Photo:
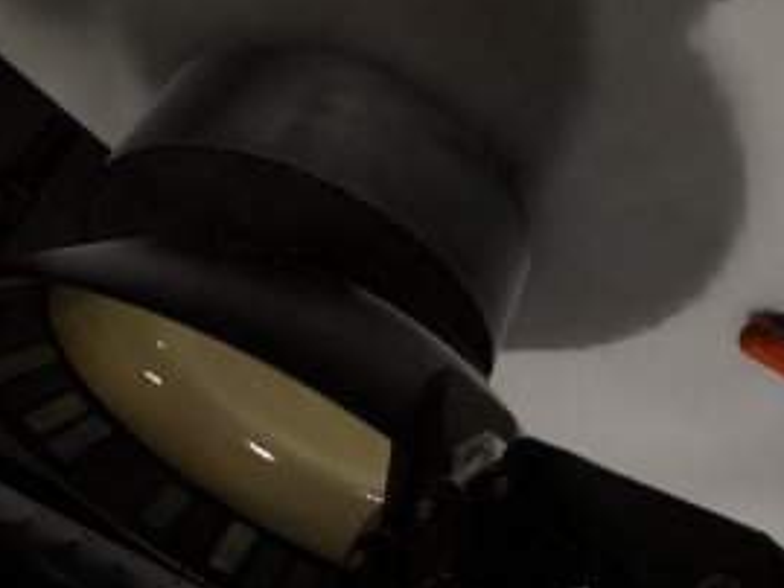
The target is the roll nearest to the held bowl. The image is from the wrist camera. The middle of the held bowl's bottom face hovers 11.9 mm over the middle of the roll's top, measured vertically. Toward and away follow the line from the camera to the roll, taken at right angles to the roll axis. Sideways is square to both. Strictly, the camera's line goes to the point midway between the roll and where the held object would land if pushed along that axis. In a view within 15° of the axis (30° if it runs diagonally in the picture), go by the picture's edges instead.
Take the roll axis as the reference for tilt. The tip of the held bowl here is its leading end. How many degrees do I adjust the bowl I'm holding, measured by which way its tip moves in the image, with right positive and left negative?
-6.5°
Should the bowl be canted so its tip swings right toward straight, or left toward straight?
Left
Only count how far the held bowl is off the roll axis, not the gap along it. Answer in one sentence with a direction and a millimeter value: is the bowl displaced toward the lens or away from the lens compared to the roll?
It is displaced 13 mm toward the lens.
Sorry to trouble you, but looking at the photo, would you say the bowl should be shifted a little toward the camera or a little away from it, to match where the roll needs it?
away
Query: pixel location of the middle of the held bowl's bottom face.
(356, 355)
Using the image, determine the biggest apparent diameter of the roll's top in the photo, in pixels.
447 px
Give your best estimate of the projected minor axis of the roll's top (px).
214 px
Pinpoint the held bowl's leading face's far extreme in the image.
(325, 407)
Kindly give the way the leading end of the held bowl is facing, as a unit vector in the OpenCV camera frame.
[0.40, -0.68, 0.61]
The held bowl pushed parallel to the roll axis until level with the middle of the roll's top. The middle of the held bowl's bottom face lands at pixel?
(370, 325)
